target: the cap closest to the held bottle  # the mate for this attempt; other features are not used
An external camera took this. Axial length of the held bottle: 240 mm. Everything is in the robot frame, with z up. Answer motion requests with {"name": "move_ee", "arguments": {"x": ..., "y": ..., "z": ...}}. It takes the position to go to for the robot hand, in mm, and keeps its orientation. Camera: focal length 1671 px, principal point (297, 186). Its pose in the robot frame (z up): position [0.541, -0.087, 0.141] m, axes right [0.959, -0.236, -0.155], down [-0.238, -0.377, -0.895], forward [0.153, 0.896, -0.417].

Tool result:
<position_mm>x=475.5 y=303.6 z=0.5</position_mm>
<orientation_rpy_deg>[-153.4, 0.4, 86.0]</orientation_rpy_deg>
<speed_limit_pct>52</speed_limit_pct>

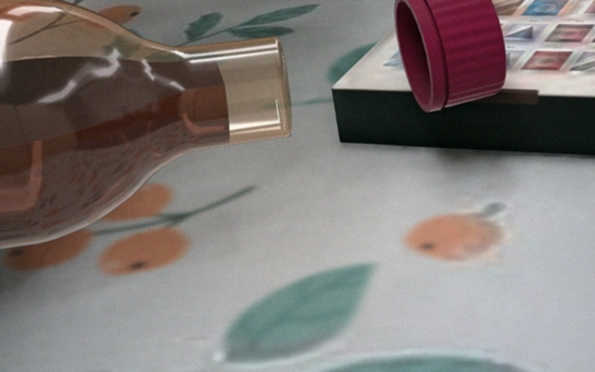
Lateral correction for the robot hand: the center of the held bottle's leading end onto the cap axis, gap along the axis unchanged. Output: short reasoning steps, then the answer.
Now at x=475.5 y=303.6 z=0.5
Move by x=0.0 y=0.3 z=0.0
x: 475.5 + 0.0 = 475.5
y: 303.6 + 0.3 = 303.9
z: 0.5 + 0.0 = 0.5
=> {"name": "move_ee", "arguments": {"x": 475.5, "y": 303.9, "z": 0.5}}
